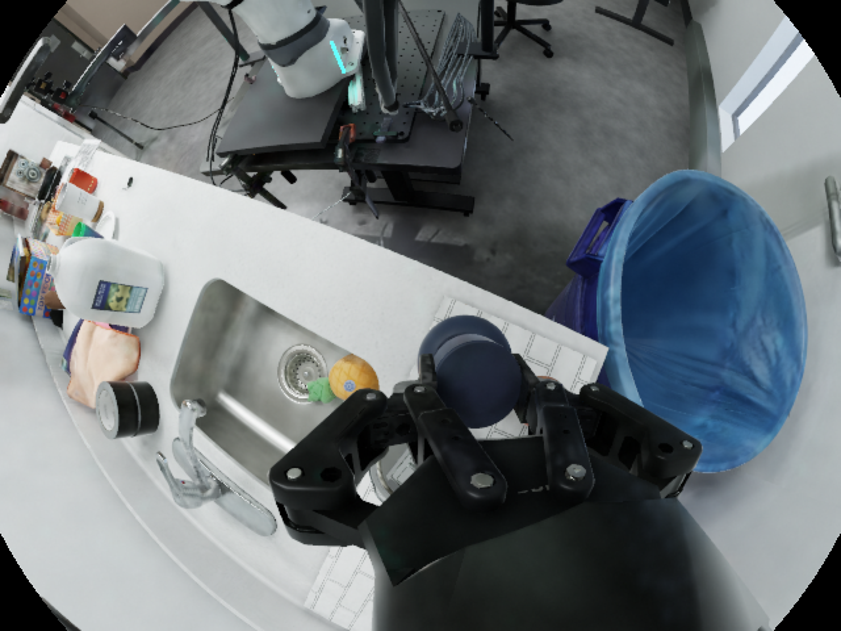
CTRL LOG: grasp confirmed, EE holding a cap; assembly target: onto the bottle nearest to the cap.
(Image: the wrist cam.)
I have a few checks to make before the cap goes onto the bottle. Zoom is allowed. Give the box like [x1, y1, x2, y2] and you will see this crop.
[380, 300, 520, 440]
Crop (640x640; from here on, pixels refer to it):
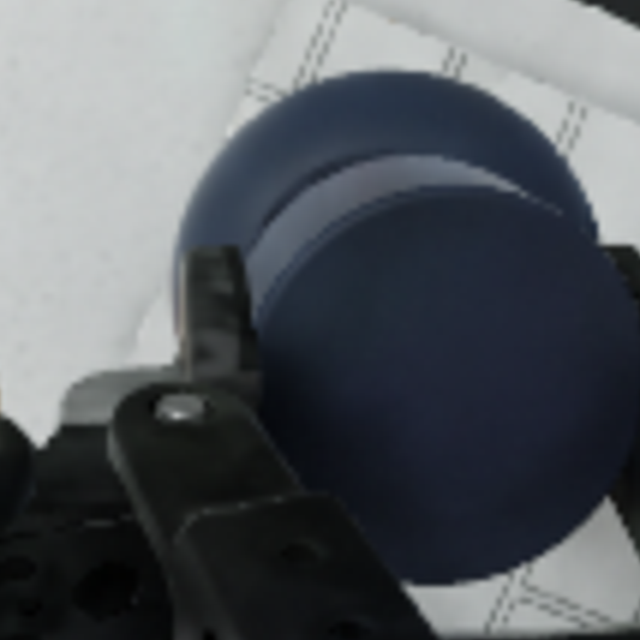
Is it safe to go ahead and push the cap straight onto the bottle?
Not yet. Tilt the cap's rear end 9° to the left and 11° toward the top of the picture, pivoting on its leading end. Move the cap 4 mm to the left and 5 mm toward the top of the picture. Then slide it straight on.
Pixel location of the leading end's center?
(407,333)
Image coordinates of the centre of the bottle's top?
(380,288)
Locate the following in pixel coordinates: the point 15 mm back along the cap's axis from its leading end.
(428,363)
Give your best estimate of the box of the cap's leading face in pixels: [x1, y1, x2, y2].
[228, 154, 580, 502]
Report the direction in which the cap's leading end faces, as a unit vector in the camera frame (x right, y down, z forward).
[-0.01, -0.05, 1.00]
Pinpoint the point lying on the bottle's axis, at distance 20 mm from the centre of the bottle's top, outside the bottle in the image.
(375,290)
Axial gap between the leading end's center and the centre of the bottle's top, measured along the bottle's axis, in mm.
Unclear when looking along the axis: about 19 to 39 mm. A look from the side would settle it.
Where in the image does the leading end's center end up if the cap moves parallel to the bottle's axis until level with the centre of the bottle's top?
(408,326)
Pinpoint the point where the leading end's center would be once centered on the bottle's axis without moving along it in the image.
(375,290)
